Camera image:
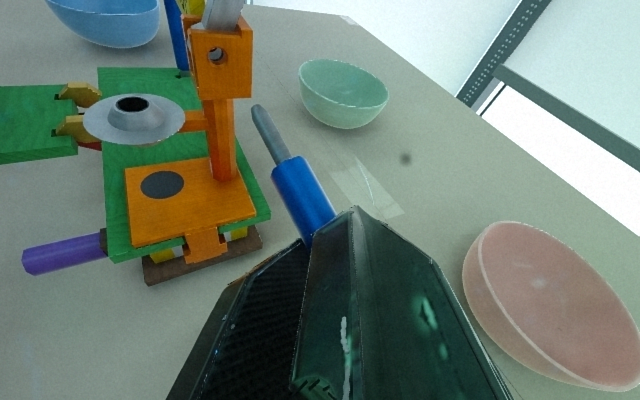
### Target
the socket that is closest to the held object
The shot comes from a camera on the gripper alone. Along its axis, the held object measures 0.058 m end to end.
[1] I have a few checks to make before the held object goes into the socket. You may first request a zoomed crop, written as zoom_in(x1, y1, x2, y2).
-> zoom_in(150, 30, 330, 210)
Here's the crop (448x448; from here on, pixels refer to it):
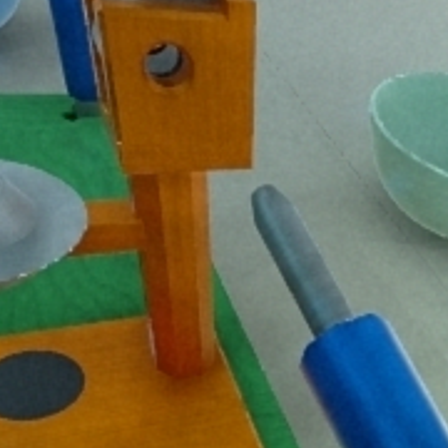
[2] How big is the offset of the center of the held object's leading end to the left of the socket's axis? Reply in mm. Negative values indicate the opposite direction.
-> -3.5
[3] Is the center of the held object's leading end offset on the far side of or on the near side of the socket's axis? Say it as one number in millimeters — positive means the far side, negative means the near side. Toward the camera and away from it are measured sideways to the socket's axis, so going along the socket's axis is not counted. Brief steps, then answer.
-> Leading end at [262, 193], socket at [167, 68]
Gap along the axis ≈ 33.7 mm
Pushed straight in, it lands at [194, 70]
Its miss has a component of 13.3 px to the far side
Scale that way ≈ 6.73 px/mm
Offset = 13.3 / 6.73 = 2.0 mm
So: 2.0
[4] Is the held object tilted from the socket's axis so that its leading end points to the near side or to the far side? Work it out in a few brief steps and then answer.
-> If it were straight, the held object would be seen about 38° from end-on
It's seen about 54° from end-on
Its tail end leans 54 - 38 = 16° to the far side, so its leading end points to the near side
So: near side
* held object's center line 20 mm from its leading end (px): [327, 313]
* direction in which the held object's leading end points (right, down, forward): [-0.47, -0.86, 0.20]
